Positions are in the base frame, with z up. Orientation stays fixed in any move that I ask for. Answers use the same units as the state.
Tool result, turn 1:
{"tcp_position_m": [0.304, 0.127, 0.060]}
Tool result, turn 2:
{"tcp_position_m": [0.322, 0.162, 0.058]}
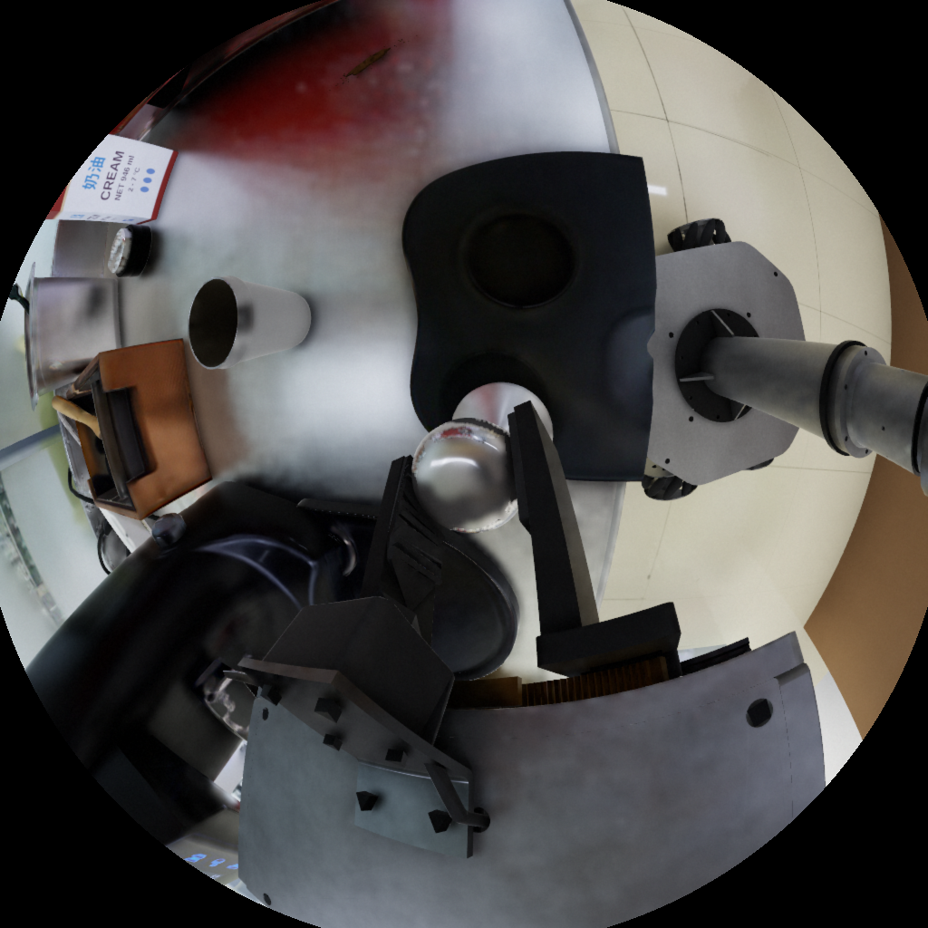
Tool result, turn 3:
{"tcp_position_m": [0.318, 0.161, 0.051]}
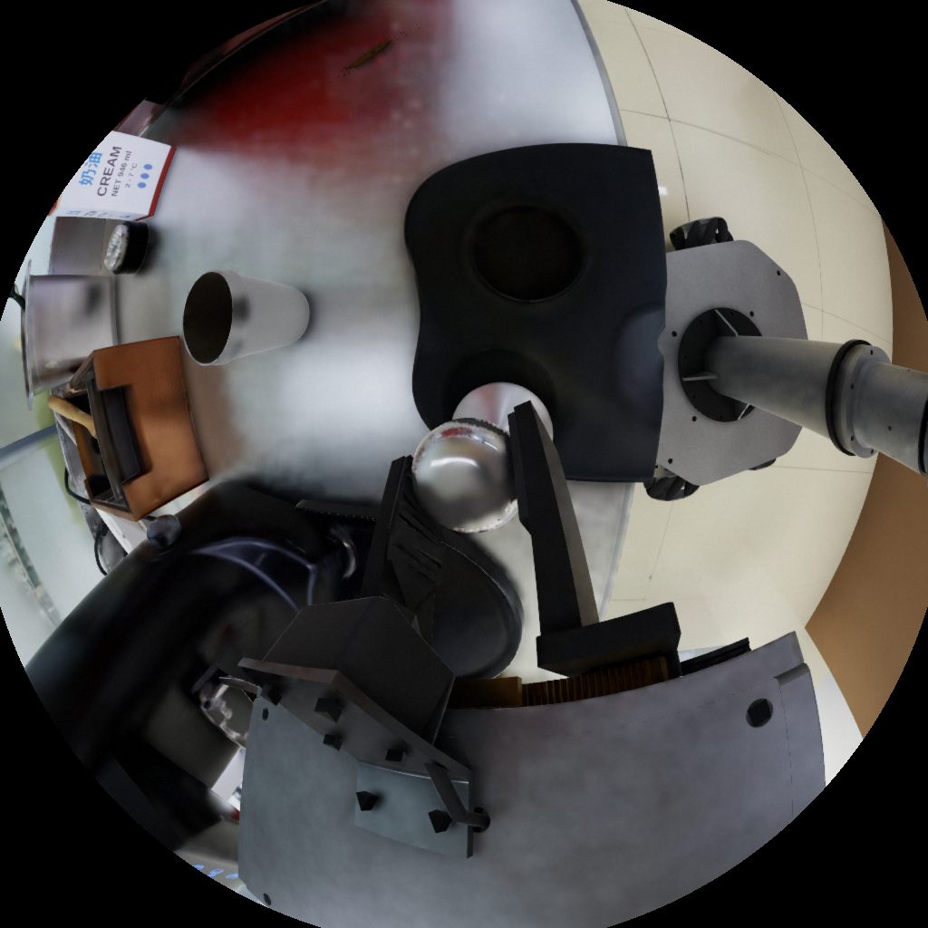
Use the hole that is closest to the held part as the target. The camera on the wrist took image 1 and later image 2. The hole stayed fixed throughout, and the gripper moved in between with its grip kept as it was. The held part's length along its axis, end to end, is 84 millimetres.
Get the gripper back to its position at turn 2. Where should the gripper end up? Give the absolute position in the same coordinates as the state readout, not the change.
[0.322, 0.162, 0.058]
